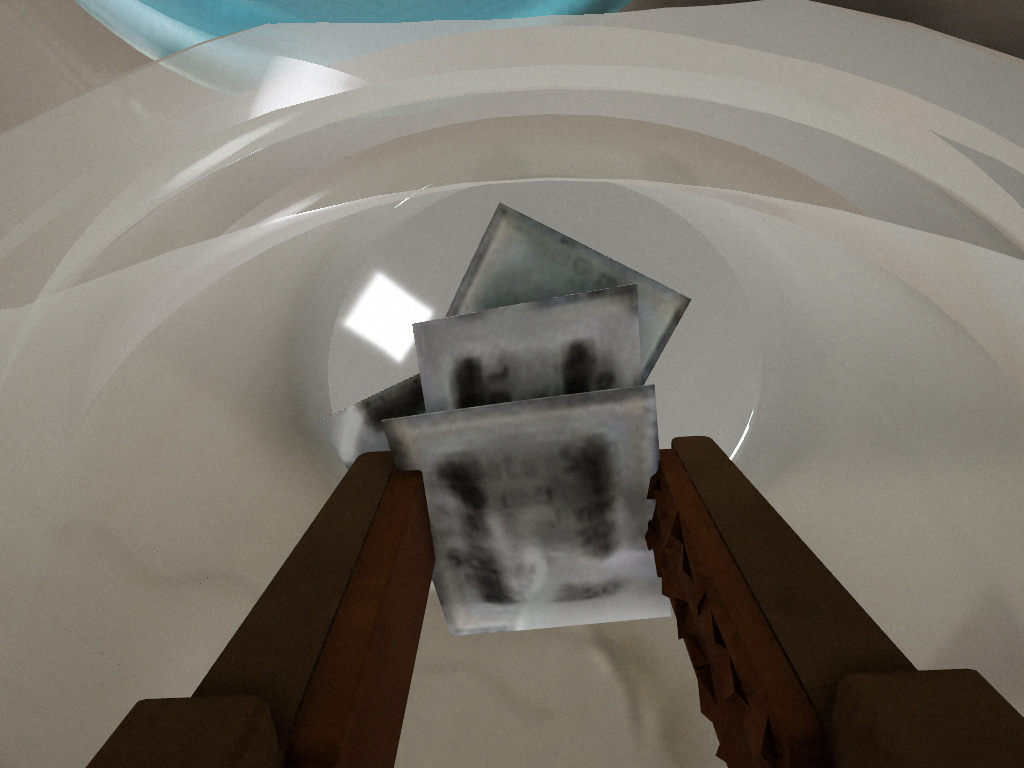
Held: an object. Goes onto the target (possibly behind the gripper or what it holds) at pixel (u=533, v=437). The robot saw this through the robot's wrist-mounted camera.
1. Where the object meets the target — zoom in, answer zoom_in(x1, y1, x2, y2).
zoom_in(330, 320, 740, 730)
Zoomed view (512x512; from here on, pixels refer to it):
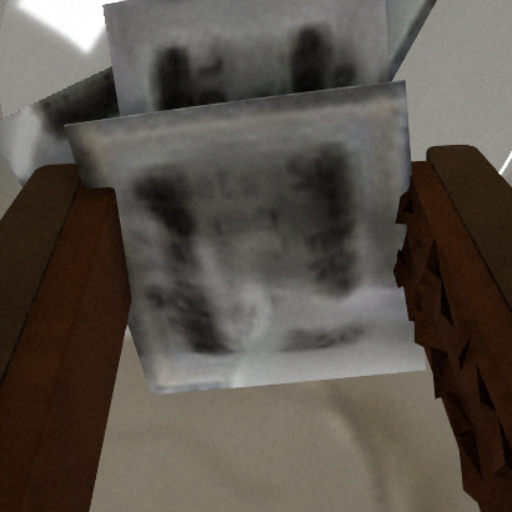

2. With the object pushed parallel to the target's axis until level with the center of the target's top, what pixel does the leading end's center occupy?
[259, 208]

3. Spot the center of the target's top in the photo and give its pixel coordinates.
[254, 146]

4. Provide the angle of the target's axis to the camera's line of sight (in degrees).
23°

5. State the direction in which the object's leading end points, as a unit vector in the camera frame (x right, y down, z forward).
[0.01, -0.44, 0.90]

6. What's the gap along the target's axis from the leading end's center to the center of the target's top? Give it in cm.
0.7 cm

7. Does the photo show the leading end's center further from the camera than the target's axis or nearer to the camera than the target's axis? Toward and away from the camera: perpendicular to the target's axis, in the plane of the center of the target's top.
further

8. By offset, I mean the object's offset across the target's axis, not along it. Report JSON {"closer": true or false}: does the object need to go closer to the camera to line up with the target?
{"closer": true}

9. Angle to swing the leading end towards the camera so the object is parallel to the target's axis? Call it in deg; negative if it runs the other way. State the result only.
-8

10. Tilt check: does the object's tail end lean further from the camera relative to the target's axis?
yes

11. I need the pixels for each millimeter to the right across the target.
10.6

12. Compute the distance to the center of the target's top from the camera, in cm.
7.2 cm

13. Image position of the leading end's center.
[260, 244]

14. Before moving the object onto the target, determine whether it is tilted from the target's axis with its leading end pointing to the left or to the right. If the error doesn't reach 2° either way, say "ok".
ok

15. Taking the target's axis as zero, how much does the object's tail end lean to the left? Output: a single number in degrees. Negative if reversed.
-1
